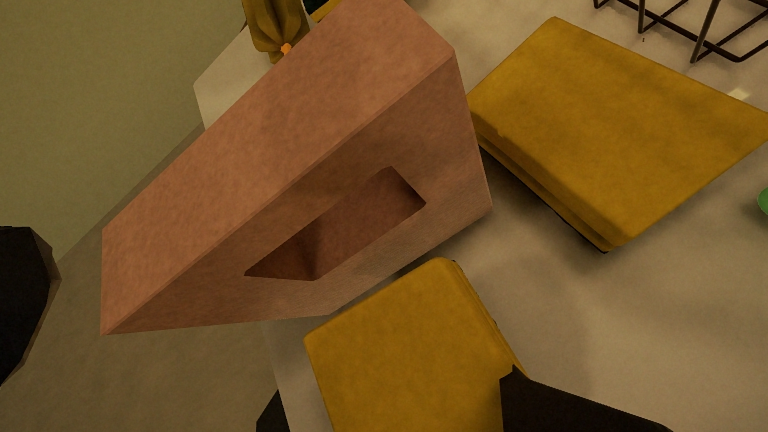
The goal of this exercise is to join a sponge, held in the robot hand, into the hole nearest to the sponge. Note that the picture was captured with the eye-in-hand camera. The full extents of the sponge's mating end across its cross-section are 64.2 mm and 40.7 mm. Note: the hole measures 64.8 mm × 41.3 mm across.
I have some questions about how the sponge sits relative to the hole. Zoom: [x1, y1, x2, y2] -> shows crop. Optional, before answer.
[110, 42, 500, 432]
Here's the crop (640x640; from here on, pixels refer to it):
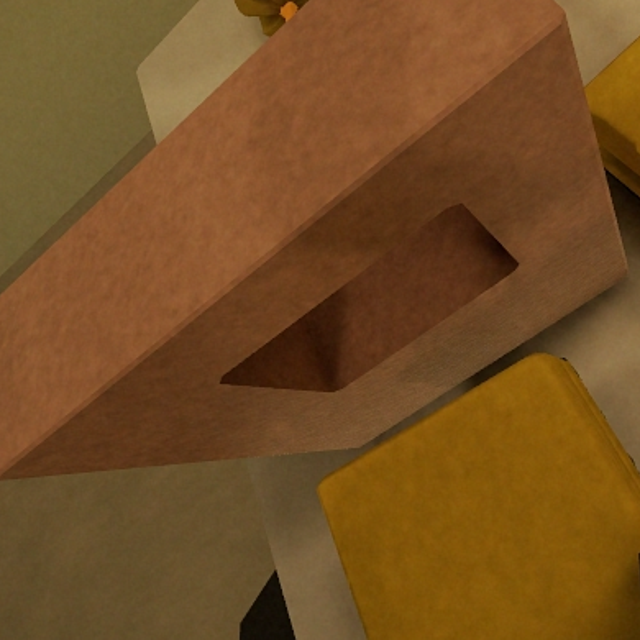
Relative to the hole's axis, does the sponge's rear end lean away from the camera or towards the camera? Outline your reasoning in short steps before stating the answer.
Leading end at x=451, y=413
50 mm back along its center line: x=552, y=623
If it were straight, that would be at x=553, y=627
The difference has a component of 3.7 px away from the camera
At about 1.15 px/mm, that's 3.7 / 1.15 = 3.2 mm
Its rear end leans asin(3.2 / 50) = 4° that way, so its leading end points towards the camera
Final answer: Away
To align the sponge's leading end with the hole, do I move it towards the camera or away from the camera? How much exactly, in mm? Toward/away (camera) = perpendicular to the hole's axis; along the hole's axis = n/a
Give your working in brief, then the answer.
Leading end at x=451, y=413, hole at x=383, y=318
Gap along the axis ≈ 22.1 mm
Pushed straight in, it lands at x=417, y=342
Its miss has a component of 35.8 px away from the camera
Scale that way ≈ 1.55 px/mm
Offset = 35.8 / 1.55 = 23.1 mm
Final answer: 23.1 mm towards
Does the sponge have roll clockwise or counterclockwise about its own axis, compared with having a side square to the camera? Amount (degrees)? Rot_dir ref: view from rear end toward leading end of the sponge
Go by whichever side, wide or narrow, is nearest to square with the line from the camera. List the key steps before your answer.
Across its leading end, its midline runs from x=359, y=468 to x=554, y=352
Square to the camera, that would run from x=339, y=471 to x=555, y=359
So it's rolled about 21° counterclockwise
Final answer: 21 degrees counterclockwise
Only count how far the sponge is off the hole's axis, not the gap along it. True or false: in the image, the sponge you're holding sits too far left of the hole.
False
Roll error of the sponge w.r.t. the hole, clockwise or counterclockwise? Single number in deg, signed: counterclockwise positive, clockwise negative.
0
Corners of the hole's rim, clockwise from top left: x=212, y=383, x=458, y=198, x=522, y=266, x=336, y=393
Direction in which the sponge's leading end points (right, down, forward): [-0.44, -0.81, 0.38]
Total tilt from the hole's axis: 4 degrees
